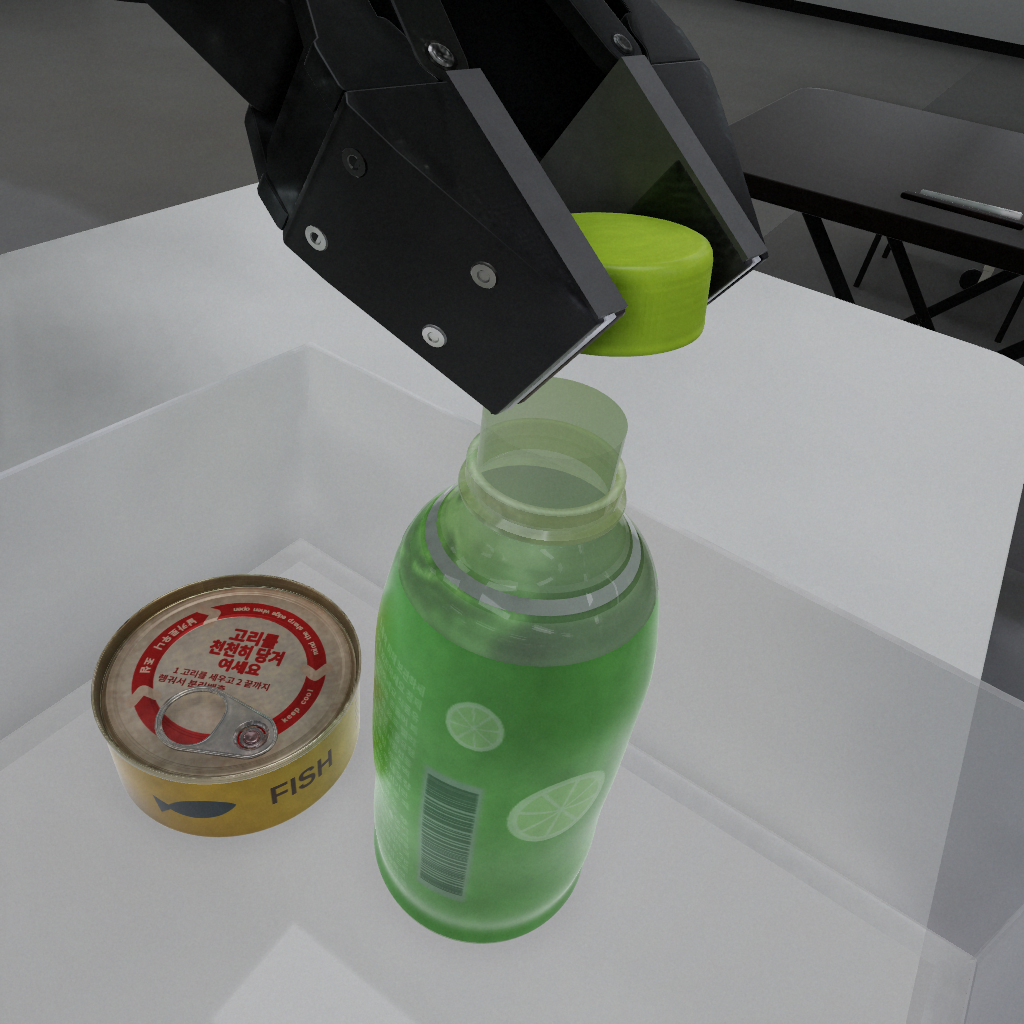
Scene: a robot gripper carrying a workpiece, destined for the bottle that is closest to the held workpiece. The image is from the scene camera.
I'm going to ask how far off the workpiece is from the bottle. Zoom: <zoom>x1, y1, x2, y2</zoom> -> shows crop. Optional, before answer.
<zoom>400, 130, 850, 580</zoom>
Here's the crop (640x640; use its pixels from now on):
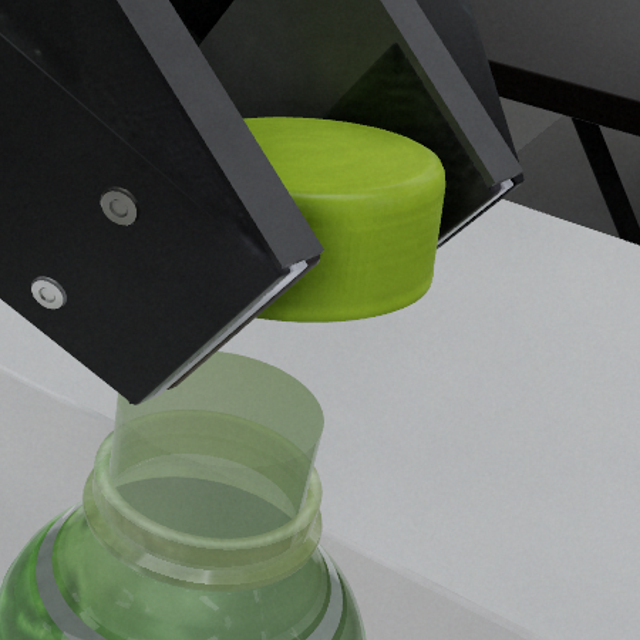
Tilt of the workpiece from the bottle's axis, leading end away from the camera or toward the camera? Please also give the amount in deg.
toward, 5°
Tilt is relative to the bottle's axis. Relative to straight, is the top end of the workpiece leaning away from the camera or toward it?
It leans 5 degrees away from the camera.
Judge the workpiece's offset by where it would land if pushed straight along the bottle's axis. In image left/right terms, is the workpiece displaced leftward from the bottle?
No
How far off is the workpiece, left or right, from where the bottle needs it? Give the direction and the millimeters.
4.9 mm right
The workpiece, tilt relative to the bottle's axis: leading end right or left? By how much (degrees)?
right, 6°
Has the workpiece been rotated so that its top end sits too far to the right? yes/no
no
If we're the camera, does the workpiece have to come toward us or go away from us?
away from us
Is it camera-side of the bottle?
Yes.
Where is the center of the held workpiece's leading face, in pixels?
[291, 266]
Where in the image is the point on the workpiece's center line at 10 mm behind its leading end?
[300, 173]
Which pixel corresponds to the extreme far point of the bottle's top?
[232, 353]
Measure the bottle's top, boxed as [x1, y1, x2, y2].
[118, 350, 323, 467]
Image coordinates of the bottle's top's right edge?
[325, 424]
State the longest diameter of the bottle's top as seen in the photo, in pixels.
208 px
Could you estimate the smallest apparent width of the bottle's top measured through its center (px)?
113 px
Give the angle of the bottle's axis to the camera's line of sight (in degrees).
57°
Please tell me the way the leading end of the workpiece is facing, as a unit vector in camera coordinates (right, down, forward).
[-0.02, 0.82, 0.57]
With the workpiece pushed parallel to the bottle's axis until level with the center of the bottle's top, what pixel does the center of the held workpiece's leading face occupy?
[257, 427]
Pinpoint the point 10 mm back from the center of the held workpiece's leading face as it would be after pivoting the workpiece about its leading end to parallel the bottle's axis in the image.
[310, 177]
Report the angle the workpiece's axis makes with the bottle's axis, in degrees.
8°
